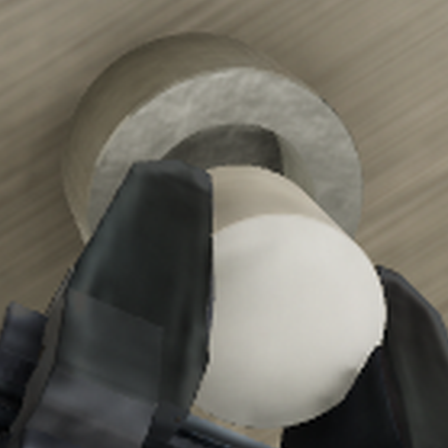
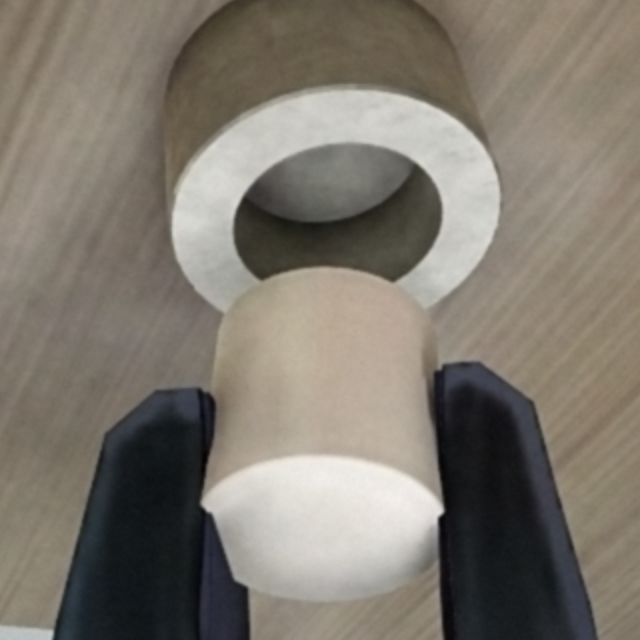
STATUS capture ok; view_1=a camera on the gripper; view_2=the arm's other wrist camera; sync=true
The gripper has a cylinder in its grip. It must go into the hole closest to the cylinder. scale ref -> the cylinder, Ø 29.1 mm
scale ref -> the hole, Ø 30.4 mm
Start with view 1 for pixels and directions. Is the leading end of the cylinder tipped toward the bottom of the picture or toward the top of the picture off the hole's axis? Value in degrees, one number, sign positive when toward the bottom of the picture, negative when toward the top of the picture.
+6.5

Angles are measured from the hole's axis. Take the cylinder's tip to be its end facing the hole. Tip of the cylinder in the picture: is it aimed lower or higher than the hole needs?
lower

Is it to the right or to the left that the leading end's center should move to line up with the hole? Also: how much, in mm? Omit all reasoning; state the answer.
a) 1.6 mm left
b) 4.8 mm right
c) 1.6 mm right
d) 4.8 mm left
b

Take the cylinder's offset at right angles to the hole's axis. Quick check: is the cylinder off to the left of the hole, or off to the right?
It's off to the left.

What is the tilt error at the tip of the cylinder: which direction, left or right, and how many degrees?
Right, 5.6°

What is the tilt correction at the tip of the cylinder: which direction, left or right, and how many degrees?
Left, 5.6°
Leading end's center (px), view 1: (233, 258)
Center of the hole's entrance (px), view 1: (228, 210)
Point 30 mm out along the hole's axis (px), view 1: (283, 282)
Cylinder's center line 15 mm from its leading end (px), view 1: (252, 289)
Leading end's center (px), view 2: (327, 346)
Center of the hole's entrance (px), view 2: (338, 226)
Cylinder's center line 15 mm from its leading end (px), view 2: (325, 434)
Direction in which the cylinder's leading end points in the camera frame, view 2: [0.00, -0.70, 0.71]
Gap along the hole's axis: 20.3 mm
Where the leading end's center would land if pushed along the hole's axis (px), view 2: (310, 242)
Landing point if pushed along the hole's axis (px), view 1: (200, 212)

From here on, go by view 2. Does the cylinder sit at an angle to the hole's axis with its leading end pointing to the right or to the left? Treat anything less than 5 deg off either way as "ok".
Right

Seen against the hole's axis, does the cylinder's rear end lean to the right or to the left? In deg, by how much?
8.0 deg left

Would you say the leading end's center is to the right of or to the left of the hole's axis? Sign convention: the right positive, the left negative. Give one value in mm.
-4.4

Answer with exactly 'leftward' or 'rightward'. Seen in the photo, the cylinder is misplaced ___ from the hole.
leftward

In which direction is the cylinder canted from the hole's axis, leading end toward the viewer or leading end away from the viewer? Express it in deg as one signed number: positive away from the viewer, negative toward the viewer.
+3.3

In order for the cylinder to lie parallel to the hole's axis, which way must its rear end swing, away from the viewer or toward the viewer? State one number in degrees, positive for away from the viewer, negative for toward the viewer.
+3.3
